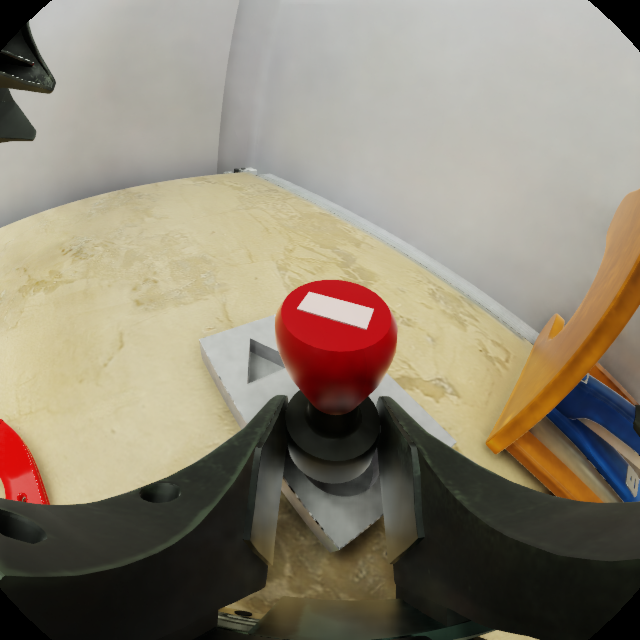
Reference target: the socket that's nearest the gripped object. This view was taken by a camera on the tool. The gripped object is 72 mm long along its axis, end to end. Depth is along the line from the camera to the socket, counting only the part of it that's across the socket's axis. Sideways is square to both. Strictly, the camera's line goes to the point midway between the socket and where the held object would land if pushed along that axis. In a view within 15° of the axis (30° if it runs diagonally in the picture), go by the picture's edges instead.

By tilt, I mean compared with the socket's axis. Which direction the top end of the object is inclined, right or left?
It is inclined to the left.
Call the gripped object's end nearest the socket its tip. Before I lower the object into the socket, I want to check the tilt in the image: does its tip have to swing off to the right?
No
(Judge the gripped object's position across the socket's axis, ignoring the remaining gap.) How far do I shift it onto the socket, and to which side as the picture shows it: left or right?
6 mm to the right
